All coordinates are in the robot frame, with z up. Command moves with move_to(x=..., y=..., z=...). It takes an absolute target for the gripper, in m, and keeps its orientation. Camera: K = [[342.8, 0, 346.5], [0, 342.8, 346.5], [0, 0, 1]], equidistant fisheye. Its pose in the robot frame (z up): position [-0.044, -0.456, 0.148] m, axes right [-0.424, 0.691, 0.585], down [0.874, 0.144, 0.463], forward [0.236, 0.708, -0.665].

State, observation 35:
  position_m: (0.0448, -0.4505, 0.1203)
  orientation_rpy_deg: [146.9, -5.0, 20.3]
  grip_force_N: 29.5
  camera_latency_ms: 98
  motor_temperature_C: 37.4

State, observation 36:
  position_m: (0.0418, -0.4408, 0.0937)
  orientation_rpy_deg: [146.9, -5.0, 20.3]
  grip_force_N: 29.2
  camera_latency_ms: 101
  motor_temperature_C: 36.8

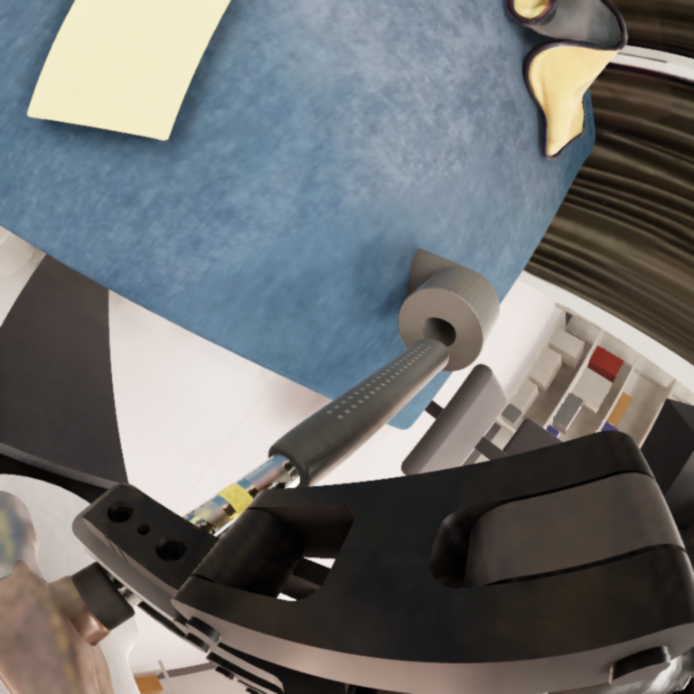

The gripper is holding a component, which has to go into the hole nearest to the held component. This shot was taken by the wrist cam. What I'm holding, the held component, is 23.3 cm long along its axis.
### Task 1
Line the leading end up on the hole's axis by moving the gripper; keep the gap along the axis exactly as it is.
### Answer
move_to(x=0.0452, y=-0.4414, z=0.0872)
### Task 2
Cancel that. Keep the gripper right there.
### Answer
move_to(x=0.0418, y=-0.4408, z=0.0937)
